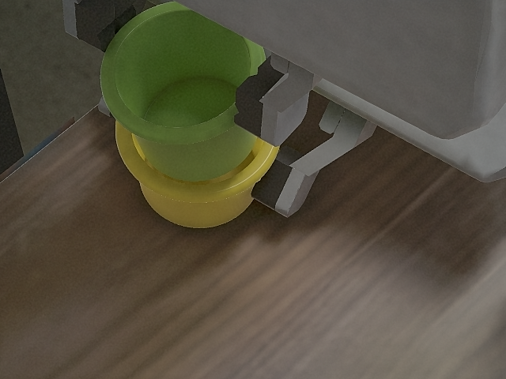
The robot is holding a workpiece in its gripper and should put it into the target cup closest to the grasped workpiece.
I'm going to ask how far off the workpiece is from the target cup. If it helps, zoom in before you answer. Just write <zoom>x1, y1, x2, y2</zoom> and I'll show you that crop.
<zoom>60, 0, 320, 260</zoom>
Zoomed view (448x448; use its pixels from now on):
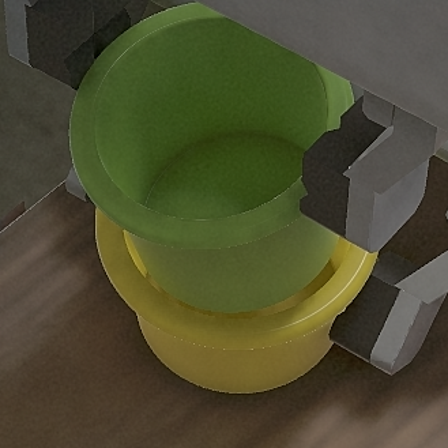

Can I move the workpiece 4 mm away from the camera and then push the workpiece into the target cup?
Not yet. Tilt the workpiece's tail end 7° right, pivoting on its lower end. Then make that move, and guide it straight in.
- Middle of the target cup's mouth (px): [238, 214]
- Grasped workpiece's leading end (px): [238, 221]
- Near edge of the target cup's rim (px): [242, 318]
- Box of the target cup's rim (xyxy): [122, 115, 354, 317]
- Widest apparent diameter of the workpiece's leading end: 210 px
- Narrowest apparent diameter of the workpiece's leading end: 179 px
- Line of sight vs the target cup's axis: 29°
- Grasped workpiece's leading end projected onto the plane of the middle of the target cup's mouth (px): [238, 232]
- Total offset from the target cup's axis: 4 mm
